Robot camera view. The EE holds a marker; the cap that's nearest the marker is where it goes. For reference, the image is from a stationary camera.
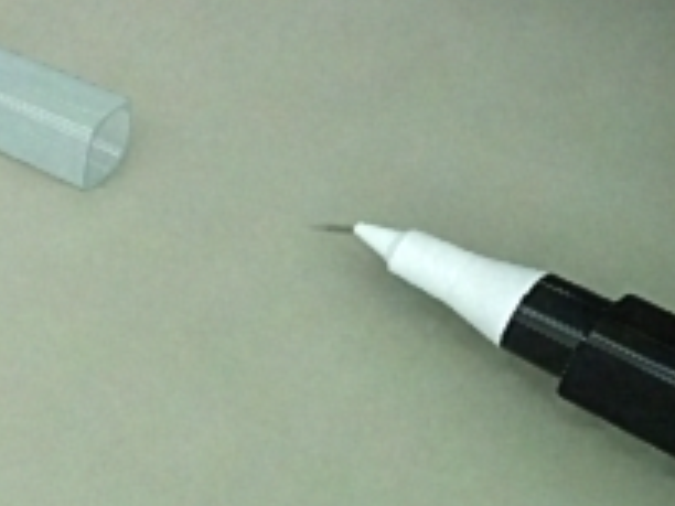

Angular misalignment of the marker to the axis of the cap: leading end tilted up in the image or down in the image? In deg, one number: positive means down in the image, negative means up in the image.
-4
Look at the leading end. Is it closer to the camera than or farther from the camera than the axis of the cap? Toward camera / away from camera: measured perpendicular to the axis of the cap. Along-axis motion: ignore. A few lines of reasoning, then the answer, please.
Leading end at x=354, y=225, cap at x=108, y=144
Gap along the axis ≈ 29.2 mm
Pushed straight in, it lands at x=107, y=123
Its miss has a component of 10.2 px closer to the camera
Scale that way ≈ 3.23 px/mm
Offset = 10.2 / 3.23 = 3.2 mm
Answer: Closer
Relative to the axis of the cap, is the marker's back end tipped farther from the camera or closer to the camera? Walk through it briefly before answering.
If it were straight, the marker would be seen about 79° from end-on
It's seen about 72° from end-on
Its back end leans 79 - 72 = 7° closer to the camera, so its leading end points farther from the camera
Answer: Closer
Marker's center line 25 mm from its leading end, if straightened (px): x=623, y=337
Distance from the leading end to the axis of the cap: 3.9 mm
